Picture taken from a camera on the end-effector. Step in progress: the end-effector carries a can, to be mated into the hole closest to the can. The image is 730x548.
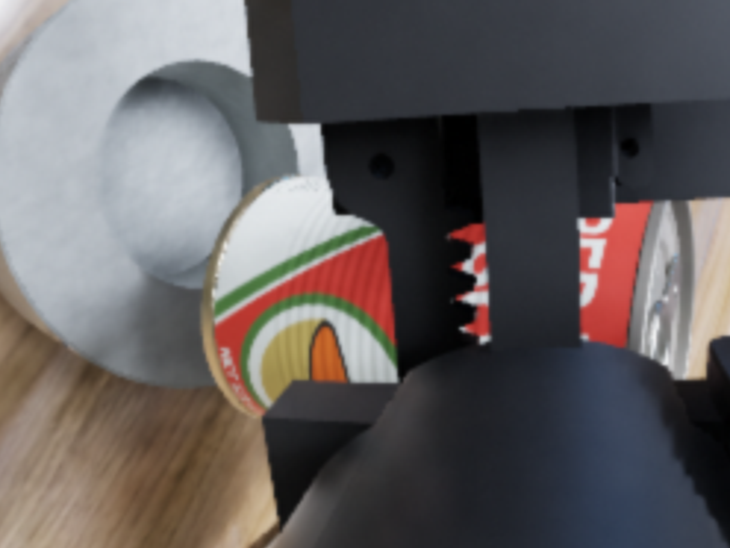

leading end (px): [287, 298]
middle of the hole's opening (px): [204, 173]
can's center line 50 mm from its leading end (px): [454, 320]
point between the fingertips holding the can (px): [552, 304]
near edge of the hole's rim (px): [96, 160]
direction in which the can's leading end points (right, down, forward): [-0.83, -0.01, 0.56]
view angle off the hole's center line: 27°
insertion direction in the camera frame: [-0.61, 0.04, 0.79]
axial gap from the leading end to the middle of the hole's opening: 29 mm
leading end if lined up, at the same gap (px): [253, 170]
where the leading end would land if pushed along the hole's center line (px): [235, 288]

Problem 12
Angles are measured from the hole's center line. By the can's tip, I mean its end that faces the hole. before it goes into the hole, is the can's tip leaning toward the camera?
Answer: yes

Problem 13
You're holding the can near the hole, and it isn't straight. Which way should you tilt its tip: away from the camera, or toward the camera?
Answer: away

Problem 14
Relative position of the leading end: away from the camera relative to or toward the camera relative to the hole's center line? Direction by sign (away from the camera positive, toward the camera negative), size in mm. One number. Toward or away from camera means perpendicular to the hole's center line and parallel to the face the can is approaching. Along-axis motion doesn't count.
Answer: +13
